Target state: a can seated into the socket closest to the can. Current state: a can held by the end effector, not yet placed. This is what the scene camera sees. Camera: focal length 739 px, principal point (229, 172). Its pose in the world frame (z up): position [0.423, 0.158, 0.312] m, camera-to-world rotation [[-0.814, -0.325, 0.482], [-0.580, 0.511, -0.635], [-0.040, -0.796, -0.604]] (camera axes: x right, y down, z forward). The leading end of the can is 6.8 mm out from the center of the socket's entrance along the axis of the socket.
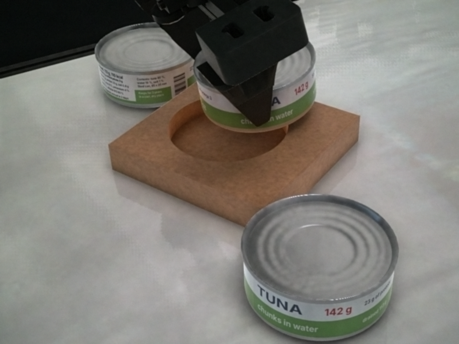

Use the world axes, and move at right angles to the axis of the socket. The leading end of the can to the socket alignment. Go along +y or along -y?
+y
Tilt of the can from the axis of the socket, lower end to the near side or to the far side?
far side
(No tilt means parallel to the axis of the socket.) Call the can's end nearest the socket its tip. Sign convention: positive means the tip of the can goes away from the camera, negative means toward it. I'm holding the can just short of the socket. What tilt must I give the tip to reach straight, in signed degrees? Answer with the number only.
-3
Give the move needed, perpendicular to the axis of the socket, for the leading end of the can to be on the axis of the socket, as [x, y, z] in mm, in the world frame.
[5.9, 31.3, 0.0]
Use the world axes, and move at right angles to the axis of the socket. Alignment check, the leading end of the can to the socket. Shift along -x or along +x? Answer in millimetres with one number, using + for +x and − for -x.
5.9
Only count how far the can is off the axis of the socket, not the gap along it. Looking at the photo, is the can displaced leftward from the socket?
No
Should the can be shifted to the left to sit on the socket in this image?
Yes
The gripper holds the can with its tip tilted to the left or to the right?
The tip is tilted to the right.
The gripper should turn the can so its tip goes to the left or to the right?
So the tip goes to the left.
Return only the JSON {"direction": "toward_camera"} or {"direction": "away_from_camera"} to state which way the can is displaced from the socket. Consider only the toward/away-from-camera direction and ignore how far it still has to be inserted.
{"direction": "away_from_camera"}
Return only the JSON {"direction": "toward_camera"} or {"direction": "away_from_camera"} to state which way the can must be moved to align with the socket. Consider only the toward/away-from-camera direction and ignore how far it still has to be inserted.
{"direction": "toward_camera"}
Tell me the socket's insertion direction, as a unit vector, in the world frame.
[0.00, 0.00, -1.00]
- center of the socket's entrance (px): (227, 126)
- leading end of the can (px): (259, 100)
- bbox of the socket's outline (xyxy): [168, 94, 288, 161]
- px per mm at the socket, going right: 1.4
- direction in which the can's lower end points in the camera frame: [0.14, 0.76, 0.63]
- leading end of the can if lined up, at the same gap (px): (227, 117)
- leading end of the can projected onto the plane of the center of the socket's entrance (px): (259, 108)
